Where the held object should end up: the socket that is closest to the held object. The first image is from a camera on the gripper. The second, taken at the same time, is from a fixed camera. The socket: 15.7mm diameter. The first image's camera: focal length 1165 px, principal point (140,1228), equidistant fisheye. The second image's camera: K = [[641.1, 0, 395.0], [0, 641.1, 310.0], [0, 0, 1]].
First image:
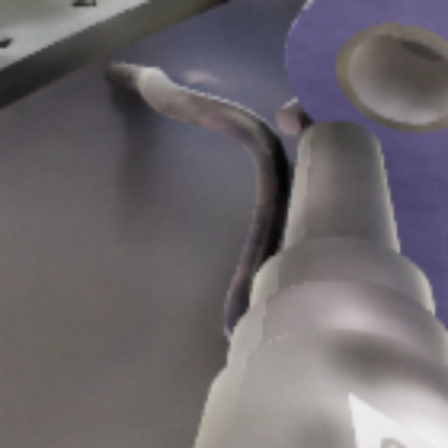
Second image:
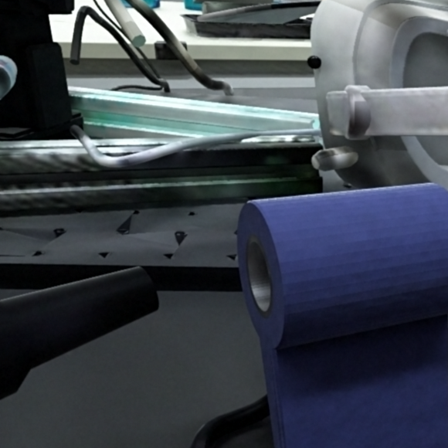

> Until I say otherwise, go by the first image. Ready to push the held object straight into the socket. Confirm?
No. Tilt the held object's back end 16° left, pivoting on its leading end. Shift the held object 0.0029 m right and 0.0012 m towards the camera. Then slide it straight in.
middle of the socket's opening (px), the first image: (404,79)
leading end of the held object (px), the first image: (339,148)
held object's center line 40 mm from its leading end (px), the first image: (341,363)
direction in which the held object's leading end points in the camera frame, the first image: [0.07, -1.00, -0.04]
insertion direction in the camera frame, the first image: [0.33, -0.94, 0.05]
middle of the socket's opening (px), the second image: (258,276)
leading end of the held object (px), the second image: (147,288)
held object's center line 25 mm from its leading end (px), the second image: (22,334)
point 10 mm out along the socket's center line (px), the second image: (213,283)
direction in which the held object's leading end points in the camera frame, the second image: [0.72, -0.37, 0.59]
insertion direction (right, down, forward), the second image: [0.87, -0.17, 0.45]
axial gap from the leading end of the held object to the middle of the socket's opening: 0.0232 m
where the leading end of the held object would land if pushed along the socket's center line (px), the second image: (254,272)
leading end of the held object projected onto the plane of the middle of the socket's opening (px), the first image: (381,76)
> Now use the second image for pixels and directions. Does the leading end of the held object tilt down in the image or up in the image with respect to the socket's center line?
up
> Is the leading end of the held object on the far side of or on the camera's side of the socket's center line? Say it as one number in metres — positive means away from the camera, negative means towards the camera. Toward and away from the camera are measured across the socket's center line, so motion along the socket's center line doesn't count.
0.0030
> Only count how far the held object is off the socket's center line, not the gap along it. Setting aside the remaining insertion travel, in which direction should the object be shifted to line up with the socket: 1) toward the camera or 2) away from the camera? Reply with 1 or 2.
1
